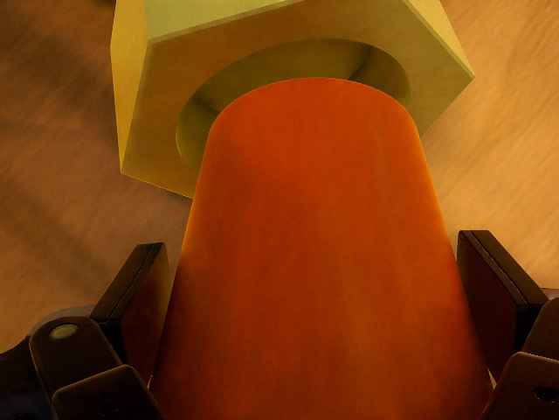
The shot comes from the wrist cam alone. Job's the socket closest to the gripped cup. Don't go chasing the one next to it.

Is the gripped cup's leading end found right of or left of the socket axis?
right
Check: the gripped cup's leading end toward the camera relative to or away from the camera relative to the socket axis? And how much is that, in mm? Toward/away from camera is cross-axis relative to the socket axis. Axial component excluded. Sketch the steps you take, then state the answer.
Leading end at [311, 136], socket at [295, 127]
Gap along the axis ≈ 7.7 mm
Pushed straight in, it lands at [305, 115]
Its miss has a component of 9.1 px toward the camera
Scale that way ≈ 2.04 px/mm
Offset = 9.1 / 2.04 = 4.5 mm
Answer: toward, 4.5 mm
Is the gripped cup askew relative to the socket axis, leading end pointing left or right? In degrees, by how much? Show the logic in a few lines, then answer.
Leading end at [311, 136]
50 mm back along its center line: [315, 313]
If it were straight, that would be at [359, 307]
The difference has a component of 43.4 px left
At about 4.21 px/mm, that's 43.4 / 4.21 = 10.3 mm
Its back end leans asin(10.3 / 50) = 12° that way, so its leading end points right
Answer: right, 12 deg
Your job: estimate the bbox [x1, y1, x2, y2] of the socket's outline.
[175, 38, 411, 190]
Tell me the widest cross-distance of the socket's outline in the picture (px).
241 px
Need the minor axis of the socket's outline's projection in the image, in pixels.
142 px
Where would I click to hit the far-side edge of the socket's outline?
[311, 183]
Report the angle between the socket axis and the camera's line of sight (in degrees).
55 deg
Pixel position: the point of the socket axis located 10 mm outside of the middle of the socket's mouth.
[302, 155]
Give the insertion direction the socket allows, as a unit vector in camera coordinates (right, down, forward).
[-0.20, -0.86, 0.46]
